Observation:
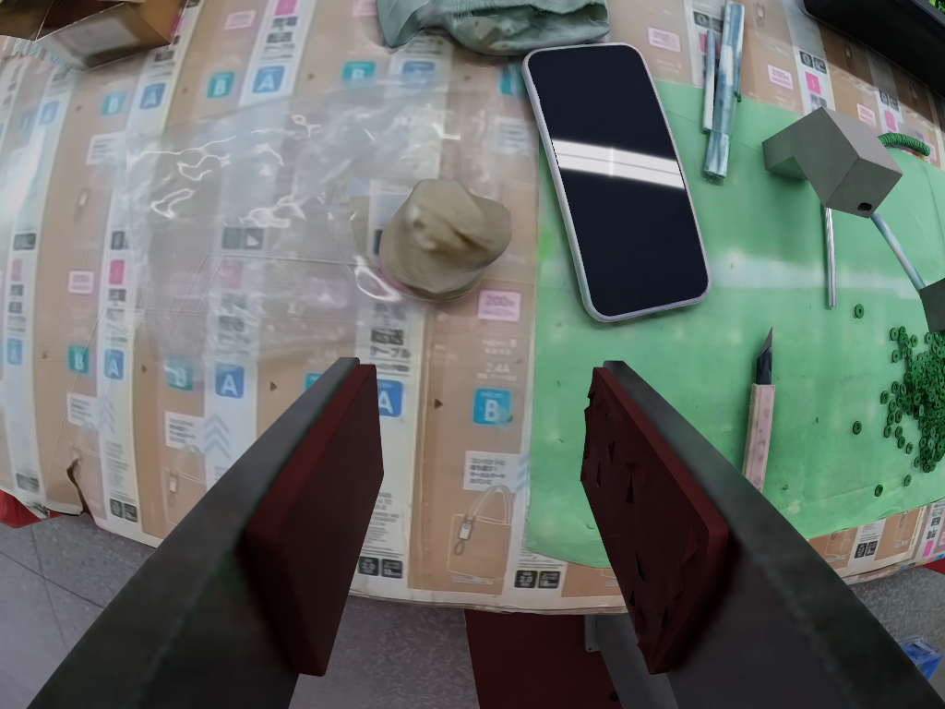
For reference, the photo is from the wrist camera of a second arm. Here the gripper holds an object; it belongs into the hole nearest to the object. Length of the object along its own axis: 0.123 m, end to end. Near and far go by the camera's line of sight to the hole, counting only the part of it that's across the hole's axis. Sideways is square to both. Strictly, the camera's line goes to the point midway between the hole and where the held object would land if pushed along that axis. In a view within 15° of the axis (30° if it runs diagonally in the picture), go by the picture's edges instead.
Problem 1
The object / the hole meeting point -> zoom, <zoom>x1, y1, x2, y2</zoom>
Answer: <zoom>845, 180, 945, 280</zoom>
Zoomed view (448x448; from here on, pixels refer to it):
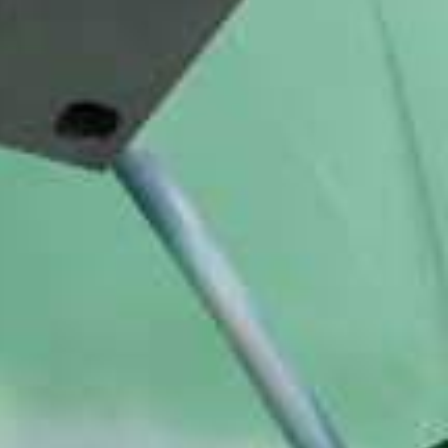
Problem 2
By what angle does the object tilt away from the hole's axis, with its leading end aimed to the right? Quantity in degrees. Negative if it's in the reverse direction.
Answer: -5.7
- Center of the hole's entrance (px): (87, 123)
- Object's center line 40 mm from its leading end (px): (297, 413)
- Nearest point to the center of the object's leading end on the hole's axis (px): (108, 159)
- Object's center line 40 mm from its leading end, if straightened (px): (267, 419)
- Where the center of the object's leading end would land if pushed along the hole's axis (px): (109, 123)
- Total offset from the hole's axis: 4.0 mm
